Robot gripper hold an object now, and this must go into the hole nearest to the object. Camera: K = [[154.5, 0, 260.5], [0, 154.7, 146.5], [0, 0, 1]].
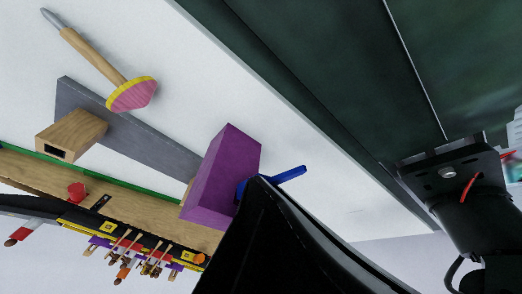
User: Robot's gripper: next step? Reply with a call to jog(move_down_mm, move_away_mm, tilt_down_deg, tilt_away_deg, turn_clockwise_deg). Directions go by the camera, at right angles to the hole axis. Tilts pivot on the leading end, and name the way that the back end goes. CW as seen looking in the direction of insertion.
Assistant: jog(3.6, 0.1, -1, 0, 12)
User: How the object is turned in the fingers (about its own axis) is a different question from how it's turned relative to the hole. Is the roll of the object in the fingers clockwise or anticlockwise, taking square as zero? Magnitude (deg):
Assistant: Anticlockwise, 11.4°
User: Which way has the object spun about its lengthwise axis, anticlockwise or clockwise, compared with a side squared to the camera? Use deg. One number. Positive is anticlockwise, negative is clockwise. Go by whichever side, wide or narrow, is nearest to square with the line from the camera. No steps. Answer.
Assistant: -28.5
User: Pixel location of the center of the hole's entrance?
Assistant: (242, 198)
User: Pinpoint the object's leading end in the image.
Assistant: (243, 193)
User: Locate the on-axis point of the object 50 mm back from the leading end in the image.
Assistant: (290, 171)
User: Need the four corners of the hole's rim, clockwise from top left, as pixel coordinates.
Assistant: (236, 186), (251, 193), (249, 210), (232, 203)
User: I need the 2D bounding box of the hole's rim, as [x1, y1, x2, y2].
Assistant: [232, 186, 251, 210]
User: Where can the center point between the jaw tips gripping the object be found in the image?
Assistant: (271, 176)
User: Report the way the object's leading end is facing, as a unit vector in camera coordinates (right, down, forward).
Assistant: [-0.65, 0.46, 0.61]
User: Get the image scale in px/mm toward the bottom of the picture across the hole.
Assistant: 1.2
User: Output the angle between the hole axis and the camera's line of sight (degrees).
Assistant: 38.6°
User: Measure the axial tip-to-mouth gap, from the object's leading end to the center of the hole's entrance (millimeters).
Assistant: 3.9 mm
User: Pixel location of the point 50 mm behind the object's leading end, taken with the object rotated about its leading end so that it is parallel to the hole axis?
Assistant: (290, 169)
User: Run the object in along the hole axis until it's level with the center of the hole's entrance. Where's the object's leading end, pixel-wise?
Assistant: (241, 194)
